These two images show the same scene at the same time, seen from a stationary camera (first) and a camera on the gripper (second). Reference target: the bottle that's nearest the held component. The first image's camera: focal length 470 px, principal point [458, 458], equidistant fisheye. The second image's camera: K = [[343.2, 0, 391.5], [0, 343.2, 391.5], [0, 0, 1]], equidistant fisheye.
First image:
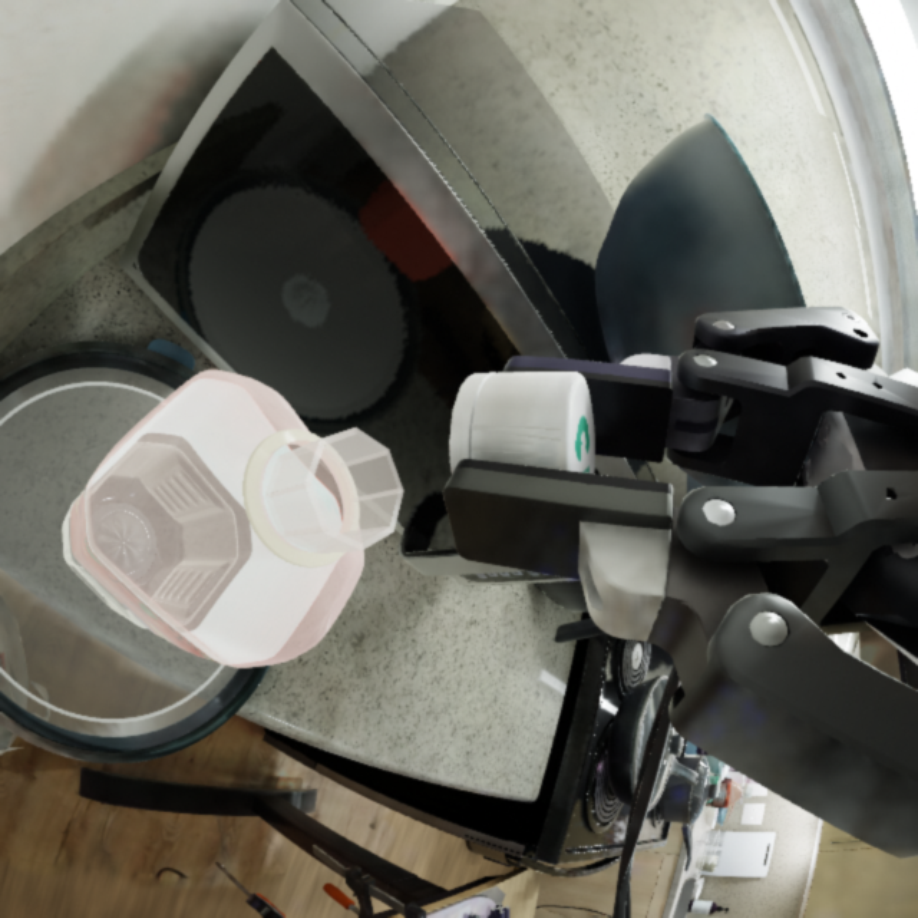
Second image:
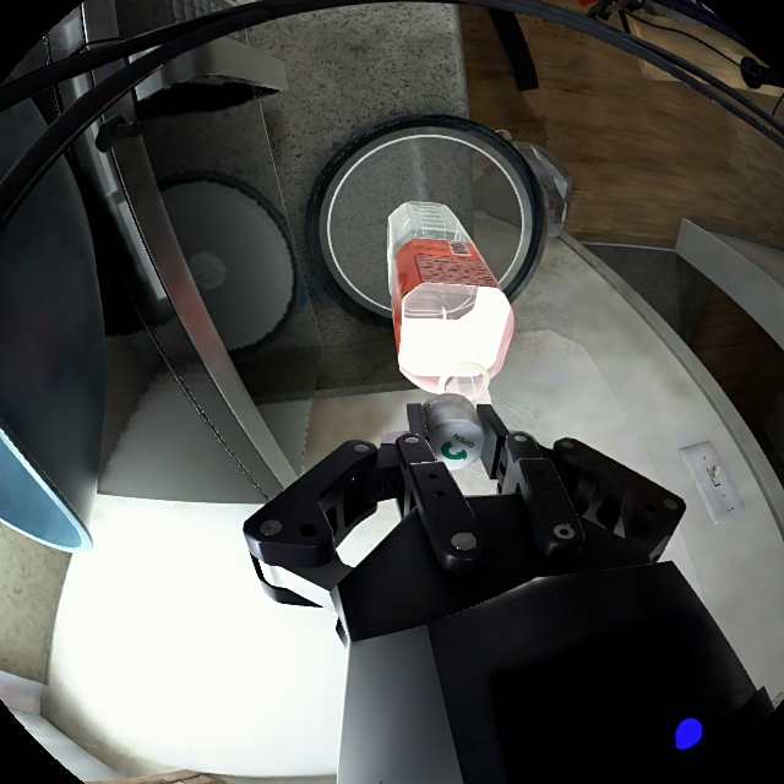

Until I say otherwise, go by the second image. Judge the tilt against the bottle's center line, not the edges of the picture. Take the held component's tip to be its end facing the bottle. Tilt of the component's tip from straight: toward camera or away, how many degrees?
Away, 16.2°

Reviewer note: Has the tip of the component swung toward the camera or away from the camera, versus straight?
The tip has swung 16.2° away from the camera.

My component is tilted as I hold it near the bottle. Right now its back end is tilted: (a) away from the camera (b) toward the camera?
b

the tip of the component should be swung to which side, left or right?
right

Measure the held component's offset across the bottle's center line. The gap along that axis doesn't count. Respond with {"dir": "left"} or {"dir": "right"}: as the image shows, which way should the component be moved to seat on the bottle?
{"dir": "right"}

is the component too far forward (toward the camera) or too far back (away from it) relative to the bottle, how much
too far forward, 15.2 mm

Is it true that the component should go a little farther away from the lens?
Yes
